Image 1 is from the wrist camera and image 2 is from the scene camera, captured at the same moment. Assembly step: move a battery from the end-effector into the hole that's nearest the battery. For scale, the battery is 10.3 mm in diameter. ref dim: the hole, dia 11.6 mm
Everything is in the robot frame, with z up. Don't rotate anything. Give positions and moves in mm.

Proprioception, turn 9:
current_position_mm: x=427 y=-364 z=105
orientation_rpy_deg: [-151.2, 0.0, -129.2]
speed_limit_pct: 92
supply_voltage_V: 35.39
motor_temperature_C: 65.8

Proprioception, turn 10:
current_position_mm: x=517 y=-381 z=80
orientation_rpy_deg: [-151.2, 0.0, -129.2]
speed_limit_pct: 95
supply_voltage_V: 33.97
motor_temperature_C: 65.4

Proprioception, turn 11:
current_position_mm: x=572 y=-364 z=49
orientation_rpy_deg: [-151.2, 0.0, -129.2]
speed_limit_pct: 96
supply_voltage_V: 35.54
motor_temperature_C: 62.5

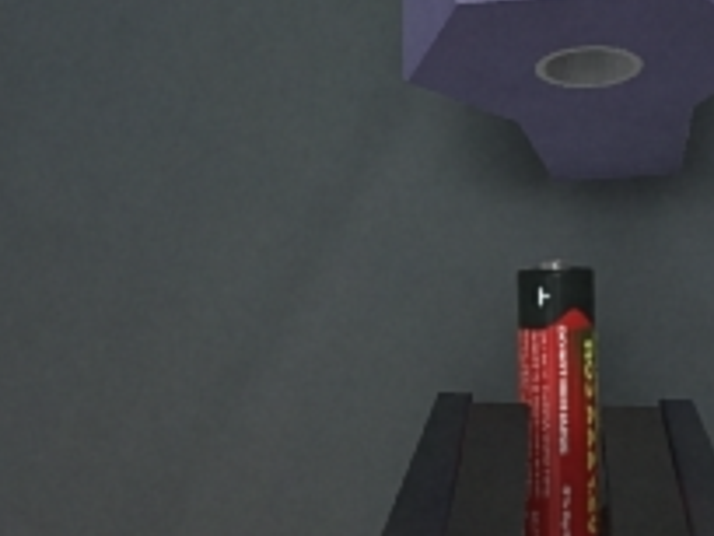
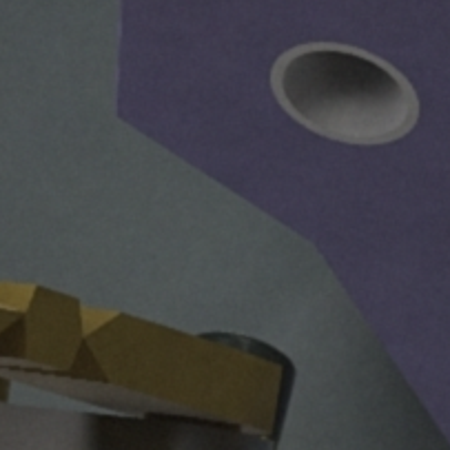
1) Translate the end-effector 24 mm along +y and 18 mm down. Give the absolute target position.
x=572 y=-340 z=31
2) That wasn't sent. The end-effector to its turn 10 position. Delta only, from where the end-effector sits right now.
x=-55 y=-17 z=31
